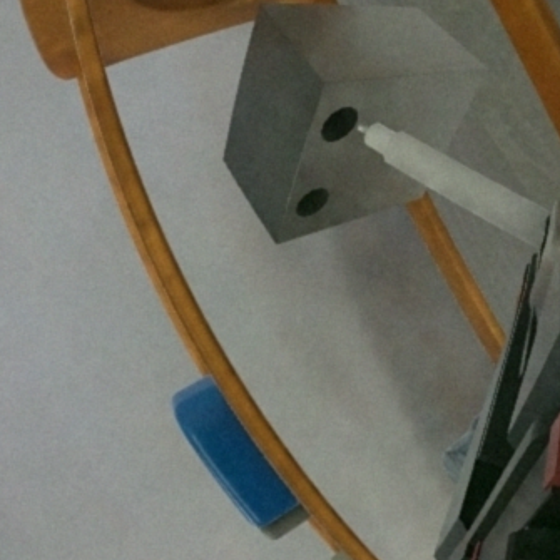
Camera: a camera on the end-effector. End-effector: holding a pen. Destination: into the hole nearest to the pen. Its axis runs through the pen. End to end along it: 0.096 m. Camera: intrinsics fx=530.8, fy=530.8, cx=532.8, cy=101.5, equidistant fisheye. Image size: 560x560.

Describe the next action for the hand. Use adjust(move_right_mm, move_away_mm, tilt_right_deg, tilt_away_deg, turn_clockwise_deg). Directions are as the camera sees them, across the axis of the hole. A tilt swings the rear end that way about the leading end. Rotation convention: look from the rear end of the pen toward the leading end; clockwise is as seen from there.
adjust(-4.3, 5.8, -15, 2, 0)
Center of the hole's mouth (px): (339, 124)
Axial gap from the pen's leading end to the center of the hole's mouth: 8.9 mm
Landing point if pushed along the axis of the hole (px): (343, 107)
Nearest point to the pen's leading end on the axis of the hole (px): (355, 143)
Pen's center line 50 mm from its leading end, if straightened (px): (471, 247)
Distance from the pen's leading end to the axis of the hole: 7.2 mm
